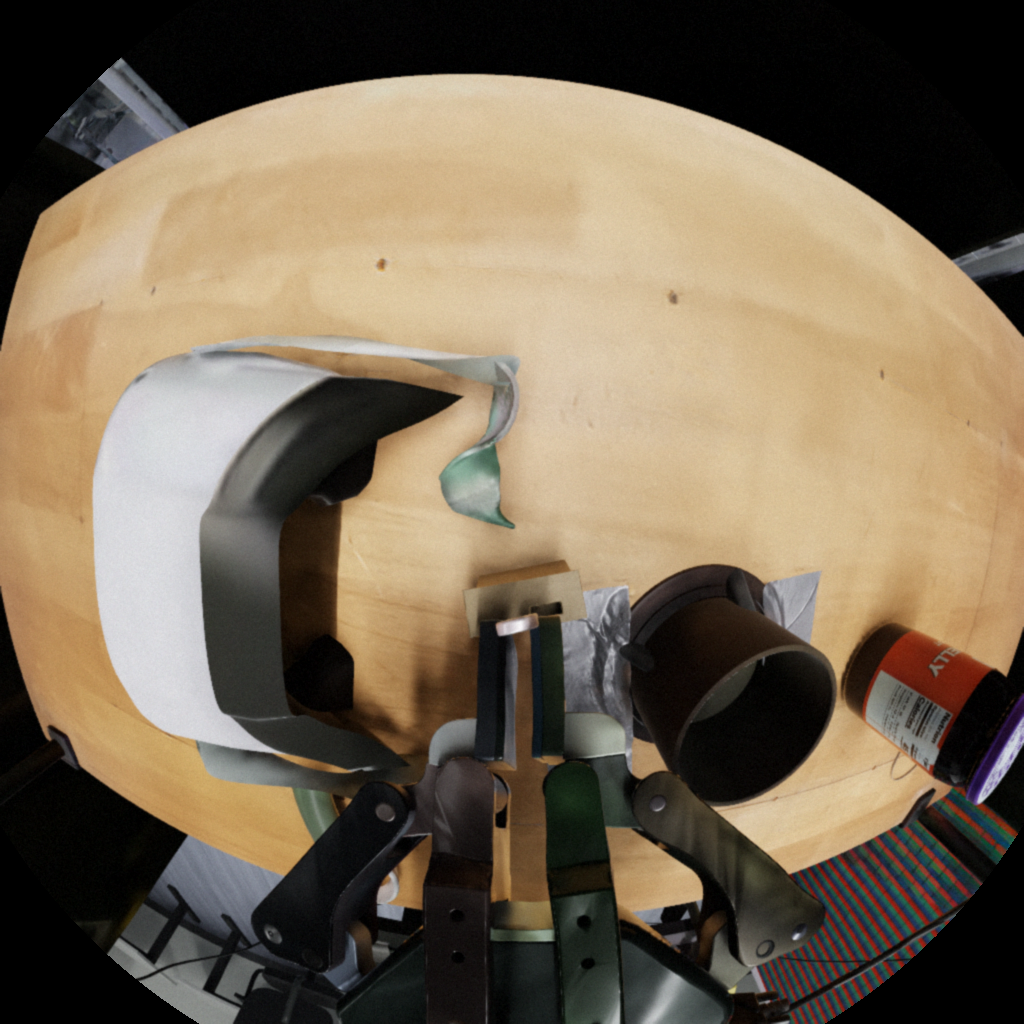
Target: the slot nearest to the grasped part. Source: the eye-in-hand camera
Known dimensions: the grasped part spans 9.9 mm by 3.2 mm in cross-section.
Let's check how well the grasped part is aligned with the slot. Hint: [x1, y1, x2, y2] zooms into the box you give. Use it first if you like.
[490, 560, 610, 680]
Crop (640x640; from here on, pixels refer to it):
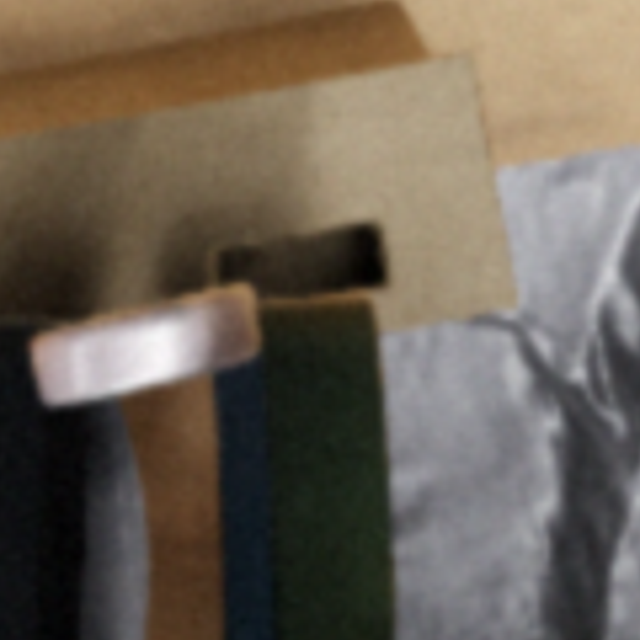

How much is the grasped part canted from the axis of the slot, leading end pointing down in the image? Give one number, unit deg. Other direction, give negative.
0

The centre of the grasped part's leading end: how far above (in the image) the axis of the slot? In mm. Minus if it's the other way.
-3.1

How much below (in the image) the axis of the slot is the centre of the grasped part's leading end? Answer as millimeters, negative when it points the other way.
3.1

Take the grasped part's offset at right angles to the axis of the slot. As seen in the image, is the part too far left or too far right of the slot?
Too far left

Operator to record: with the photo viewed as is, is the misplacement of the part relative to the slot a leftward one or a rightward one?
Leftward

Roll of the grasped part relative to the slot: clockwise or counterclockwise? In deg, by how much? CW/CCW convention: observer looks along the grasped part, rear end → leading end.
4 degrees counterclockwise

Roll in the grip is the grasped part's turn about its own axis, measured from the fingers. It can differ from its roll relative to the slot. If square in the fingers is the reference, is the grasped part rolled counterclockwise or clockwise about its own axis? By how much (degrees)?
10 degrees counterclockwise
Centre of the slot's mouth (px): (298, 269)
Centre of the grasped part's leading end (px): (171, 330)
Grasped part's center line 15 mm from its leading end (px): (151, 343)
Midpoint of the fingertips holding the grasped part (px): (174, 379)
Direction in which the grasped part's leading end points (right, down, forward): [0.09, 0.22, 0.97]
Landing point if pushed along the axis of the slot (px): (188, 321)
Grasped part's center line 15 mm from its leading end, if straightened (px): (150, 340)
